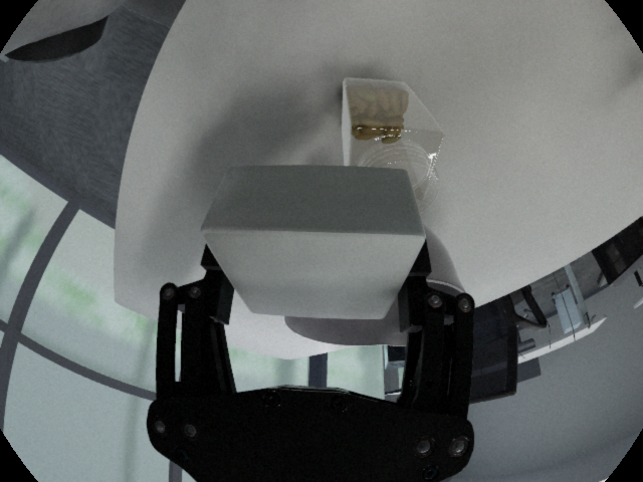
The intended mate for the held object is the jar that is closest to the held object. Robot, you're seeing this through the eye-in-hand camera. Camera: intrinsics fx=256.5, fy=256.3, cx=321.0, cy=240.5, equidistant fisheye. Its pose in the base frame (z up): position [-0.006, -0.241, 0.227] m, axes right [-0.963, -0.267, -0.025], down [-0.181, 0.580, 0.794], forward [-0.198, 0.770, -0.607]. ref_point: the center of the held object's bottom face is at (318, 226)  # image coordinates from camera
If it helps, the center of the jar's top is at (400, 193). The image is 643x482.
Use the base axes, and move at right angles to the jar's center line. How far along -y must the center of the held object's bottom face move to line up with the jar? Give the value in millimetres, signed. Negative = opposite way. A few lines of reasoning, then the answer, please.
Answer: Move right ≈ 38.9 mm, along [-0.88, -0.48, 0.00]
Move to the far side ≈ 27.9 mm, along [-0.48, 0.88, 0.00]
y: 38.9 × -0.48 + 27.9 × 0.88 = 5.9 mm
So: -5.9
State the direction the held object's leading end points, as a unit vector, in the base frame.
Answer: [-0.02, -0.01, -1.00]
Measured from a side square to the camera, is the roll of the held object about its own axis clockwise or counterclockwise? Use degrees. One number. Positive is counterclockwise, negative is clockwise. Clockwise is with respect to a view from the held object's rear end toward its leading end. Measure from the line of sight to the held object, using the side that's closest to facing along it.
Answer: 4
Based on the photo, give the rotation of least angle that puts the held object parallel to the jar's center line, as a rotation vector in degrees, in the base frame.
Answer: [1, -1, 0]
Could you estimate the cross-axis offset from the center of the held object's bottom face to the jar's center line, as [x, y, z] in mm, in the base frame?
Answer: [-47.5, 5.9, 0.0]
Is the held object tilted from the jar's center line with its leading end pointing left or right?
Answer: Right
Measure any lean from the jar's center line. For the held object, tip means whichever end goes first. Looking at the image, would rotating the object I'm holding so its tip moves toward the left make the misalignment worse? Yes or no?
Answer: No
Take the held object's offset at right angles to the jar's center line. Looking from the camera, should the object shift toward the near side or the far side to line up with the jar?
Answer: Far side
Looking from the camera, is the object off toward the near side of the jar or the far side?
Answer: Near side
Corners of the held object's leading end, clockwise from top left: (225, 166), (410, 168), (380, 268), (260, 263)
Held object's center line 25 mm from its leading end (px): (313, 286)
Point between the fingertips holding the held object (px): (315, 242)
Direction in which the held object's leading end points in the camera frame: [0.05, -0.80, 0.60]
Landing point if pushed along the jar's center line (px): (321, 162)
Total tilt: 2°
